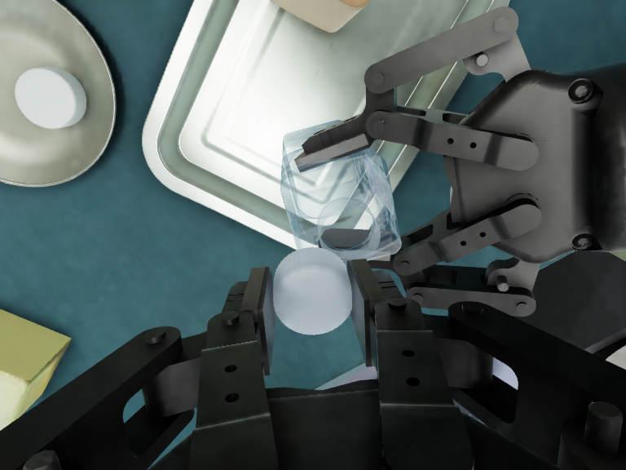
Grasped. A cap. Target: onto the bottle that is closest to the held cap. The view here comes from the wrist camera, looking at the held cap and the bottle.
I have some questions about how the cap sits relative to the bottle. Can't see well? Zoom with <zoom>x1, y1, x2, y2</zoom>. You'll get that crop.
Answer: <zoom>190, 140, 480, 430</zoom>
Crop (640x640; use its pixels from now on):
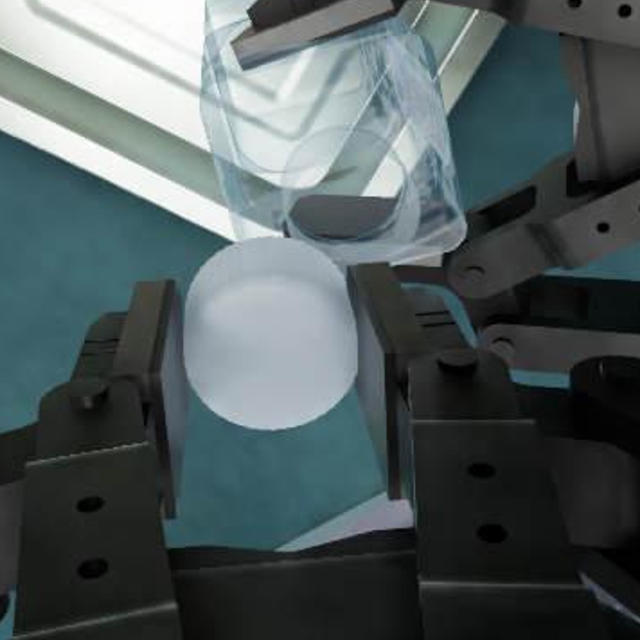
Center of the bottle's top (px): (341, 181)
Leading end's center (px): (268, 311)
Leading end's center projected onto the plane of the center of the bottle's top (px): (261, 255)
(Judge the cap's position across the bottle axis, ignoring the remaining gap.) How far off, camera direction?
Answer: 11 mm too far from the camera.
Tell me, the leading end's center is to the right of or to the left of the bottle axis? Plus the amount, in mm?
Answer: 19 mm left
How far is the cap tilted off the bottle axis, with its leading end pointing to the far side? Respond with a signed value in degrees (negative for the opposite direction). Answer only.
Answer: -1
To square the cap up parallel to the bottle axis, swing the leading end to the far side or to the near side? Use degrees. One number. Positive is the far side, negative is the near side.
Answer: 1
